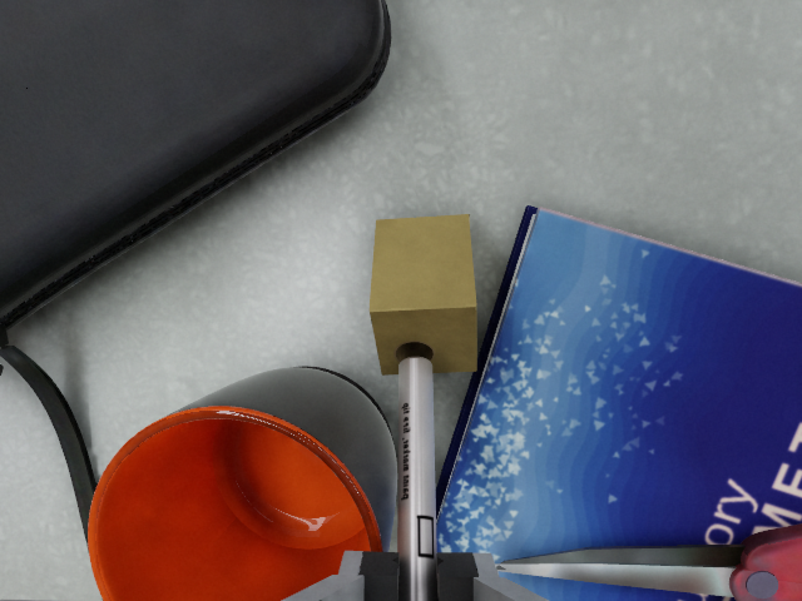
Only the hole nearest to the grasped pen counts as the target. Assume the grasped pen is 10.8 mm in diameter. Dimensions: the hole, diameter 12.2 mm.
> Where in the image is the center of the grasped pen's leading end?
(415, 363)

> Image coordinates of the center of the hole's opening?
(414, 354)

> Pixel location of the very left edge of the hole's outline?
(395, 353)

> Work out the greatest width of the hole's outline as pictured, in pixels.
38 px

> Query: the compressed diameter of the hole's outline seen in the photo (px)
23 px

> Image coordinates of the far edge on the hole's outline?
(414, 365)

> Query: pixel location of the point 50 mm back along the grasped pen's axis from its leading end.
(416, 524)

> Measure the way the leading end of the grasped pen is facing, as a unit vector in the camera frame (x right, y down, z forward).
[0.01, -0.83, 0.55]

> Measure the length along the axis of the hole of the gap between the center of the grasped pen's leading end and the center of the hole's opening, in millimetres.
3 mm

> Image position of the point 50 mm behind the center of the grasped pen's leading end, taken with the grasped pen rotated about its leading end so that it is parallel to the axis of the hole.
(414, 513)

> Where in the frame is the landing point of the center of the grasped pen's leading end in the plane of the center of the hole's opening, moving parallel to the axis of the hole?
(415, 354)

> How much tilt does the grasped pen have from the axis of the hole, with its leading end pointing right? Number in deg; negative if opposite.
-1

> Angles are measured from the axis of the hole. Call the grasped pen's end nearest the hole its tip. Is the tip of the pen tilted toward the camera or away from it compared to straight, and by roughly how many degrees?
Toward the camera, 10°

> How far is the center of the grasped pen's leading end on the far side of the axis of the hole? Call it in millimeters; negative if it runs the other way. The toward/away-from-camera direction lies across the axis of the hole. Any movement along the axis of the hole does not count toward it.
0
